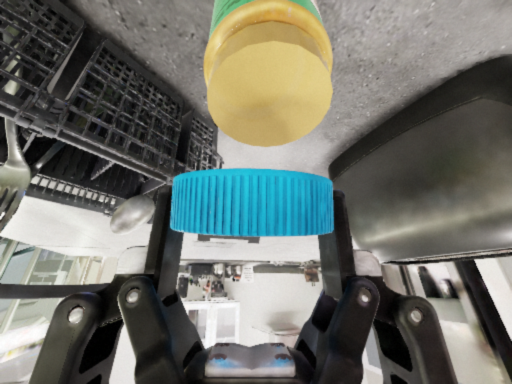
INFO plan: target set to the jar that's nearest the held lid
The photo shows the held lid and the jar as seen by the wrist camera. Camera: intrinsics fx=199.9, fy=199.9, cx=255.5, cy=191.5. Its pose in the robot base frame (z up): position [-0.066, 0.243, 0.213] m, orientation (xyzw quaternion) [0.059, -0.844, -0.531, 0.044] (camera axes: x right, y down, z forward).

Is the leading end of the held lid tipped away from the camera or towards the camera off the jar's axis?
towards

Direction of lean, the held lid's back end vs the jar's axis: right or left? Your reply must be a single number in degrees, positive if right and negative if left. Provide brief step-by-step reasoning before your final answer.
Leading end at (253, 184)
20 mm back along its center line: (252, 226)
If it were straight, that would be at (253, 225)
The difference has a component of 2.1 px left
At about 2.19 px/mm, that's 2.1 / 2.19 = 1.0 mm
Its back end leans asin(1.0 / 20) = 3° that way, so its leading end points right
Answer: -3

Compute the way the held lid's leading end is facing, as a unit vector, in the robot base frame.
[0.02, -0.33, -0.94]

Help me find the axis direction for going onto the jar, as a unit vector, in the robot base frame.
[0.00, 0.00, -1.00]

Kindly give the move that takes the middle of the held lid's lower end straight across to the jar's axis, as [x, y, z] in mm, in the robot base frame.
[-7.8, -7.8, 0.0]

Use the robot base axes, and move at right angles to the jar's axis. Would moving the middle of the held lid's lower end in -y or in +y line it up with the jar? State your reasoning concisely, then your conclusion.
Move right ≈ 9.1 mm, along [-0.98, -0.19, 0.00]
Move away from the camera ≈ -6.2 mm, along [-0.19, 0.98, 0.00]
y: 9.1 × -0.19 + -6.2 × 0.98 = -7.8 mm
Answer: -y

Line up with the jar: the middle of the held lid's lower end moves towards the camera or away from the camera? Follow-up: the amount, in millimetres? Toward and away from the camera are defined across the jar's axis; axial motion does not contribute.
towards, 6.2 mm

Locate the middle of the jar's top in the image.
(268, 108)

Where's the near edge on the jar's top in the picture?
(269, 40)

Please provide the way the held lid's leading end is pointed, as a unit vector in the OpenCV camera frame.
[0.02, -0.99, 0.11]

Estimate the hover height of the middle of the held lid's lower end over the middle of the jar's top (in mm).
43.6 mm

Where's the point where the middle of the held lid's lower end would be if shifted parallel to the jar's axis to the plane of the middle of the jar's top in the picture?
(252, 117)

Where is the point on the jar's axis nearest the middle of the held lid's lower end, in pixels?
(272, 177)

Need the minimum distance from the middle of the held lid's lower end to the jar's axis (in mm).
11.0 mm
